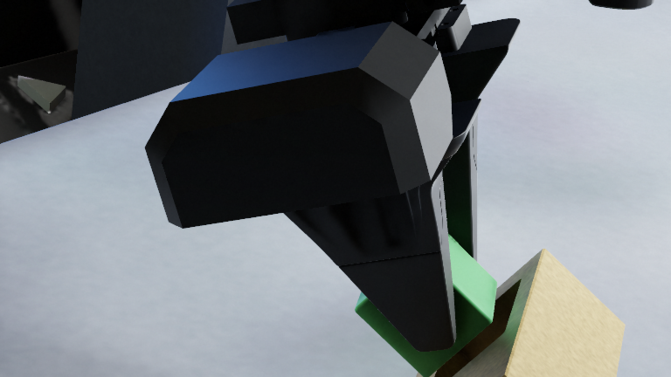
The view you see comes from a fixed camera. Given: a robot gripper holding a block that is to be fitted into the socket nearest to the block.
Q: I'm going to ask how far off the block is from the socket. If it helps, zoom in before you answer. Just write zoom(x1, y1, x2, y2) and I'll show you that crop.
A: zoom(370, 187, 560, 377)
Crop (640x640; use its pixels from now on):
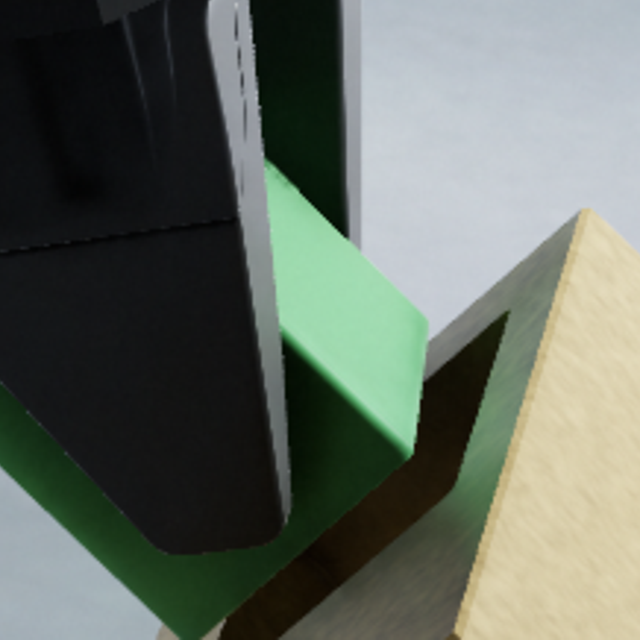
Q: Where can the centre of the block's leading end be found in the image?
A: (324, 494)
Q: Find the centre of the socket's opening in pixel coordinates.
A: (353, 505)
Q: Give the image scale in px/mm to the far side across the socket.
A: 2.6
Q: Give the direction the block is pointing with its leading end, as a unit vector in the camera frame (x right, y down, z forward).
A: [0.71, 0.69, 0.11]
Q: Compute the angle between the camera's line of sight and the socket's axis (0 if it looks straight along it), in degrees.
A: 77 degrees
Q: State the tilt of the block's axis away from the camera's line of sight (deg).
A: 77 degrees
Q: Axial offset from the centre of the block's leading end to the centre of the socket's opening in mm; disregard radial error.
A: 1.9 mm
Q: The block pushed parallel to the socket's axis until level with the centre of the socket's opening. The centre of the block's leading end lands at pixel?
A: (340, 509)
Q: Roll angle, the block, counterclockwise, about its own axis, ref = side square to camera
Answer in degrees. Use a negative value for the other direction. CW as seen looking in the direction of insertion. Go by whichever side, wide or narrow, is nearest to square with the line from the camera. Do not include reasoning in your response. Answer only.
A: -19
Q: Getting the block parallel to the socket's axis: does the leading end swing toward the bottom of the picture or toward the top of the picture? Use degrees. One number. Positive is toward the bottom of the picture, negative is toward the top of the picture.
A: -1
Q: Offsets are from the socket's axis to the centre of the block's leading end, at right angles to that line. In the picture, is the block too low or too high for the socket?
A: It's too low in the picture.
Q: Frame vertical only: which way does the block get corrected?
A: Toward the top
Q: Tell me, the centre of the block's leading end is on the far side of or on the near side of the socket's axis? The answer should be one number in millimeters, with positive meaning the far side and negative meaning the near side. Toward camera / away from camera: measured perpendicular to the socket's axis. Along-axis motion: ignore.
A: 2.5
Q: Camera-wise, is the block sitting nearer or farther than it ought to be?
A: farther
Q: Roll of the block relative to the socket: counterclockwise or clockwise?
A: Counterclockwise
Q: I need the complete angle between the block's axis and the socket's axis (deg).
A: 2 degrees
